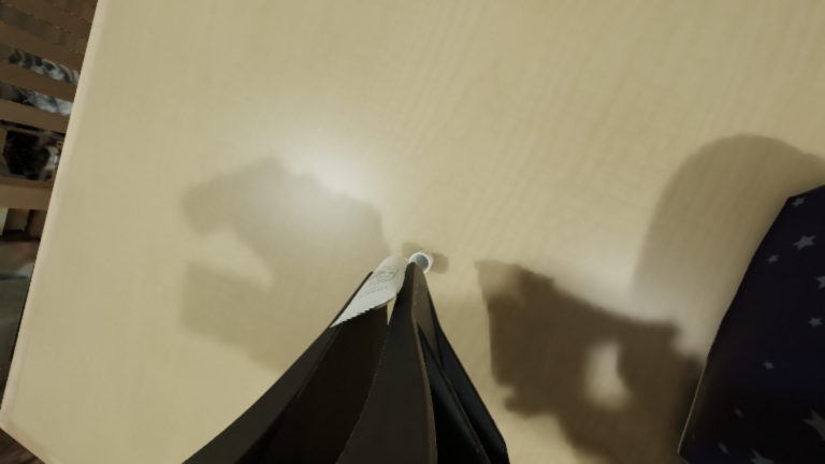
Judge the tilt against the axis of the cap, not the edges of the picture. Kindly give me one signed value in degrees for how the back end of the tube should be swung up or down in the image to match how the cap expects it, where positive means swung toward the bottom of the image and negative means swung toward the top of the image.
-6°
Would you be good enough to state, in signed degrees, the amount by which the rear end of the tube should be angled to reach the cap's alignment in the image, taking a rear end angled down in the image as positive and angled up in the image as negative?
-6°
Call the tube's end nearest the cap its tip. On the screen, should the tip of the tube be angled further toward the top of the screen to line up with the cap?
No
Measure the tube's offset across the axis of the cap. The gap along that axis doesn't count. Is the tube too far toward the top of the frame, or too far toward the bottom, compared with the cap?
Too far toward the top
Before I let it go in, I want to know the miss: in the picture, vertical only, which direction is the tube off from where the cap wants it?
Up
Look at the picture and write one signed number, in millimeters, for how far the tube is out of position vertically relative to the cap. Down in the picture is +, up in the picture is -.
-7.0 mm
